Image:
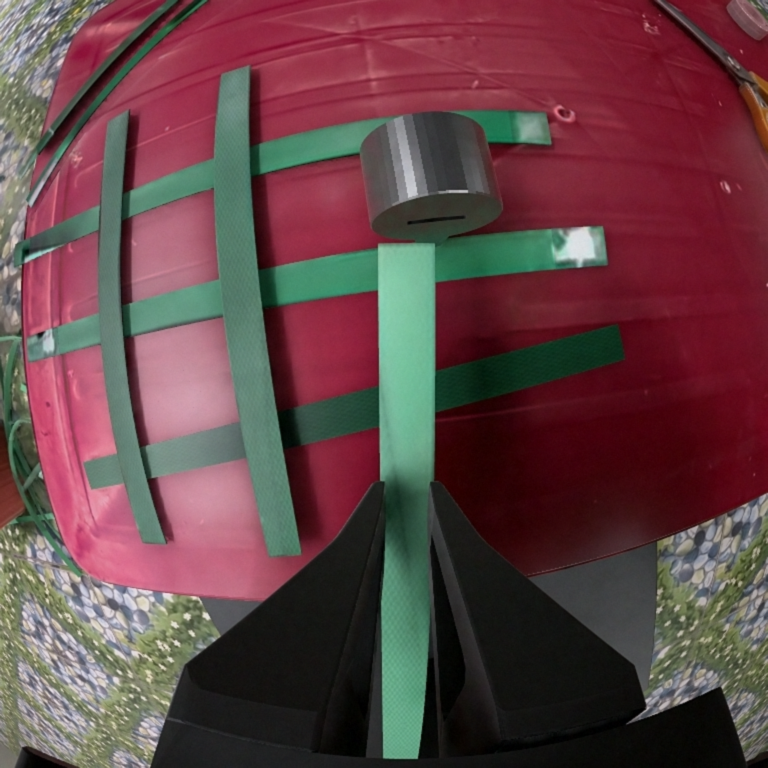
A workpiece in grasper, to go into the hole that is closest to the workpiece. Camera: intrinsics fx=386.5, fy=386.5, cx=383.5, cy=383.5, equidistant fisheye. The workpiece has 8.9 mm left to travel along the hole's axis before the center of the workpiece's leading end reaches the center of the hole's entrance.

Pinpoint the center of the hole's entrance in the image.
[437, 219]
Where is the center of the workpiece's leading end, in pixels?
[406, 243]
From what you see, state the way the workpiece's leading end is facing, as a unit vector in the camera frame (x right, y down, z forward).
[-0.01, -1.00, -0.06]
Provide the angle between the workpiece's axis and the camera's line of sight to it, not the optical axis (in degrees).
73
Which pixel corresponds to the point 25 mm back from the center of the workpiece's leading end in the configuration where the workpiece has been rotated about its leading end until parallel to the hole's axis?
[419, 330]
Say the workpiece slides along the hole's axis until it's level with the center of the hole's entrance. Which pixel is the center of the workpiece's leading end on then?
[401, 214]
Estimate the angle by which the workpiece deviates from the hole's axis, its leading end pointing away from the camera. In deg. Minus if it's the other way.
1
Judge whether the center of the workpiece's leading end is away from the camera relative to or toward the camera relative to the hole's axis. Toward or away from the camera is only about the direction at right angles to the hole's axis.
Toward
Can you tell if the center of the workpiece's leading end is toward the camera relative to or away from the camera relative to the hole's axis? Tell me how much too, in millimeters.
8.8 mm toward
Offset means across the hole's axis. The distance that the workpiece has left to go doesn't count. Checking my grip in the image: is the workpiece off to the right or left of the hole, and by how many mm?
Left, 10.1 mm
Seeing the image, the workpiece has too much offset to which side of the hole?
The left
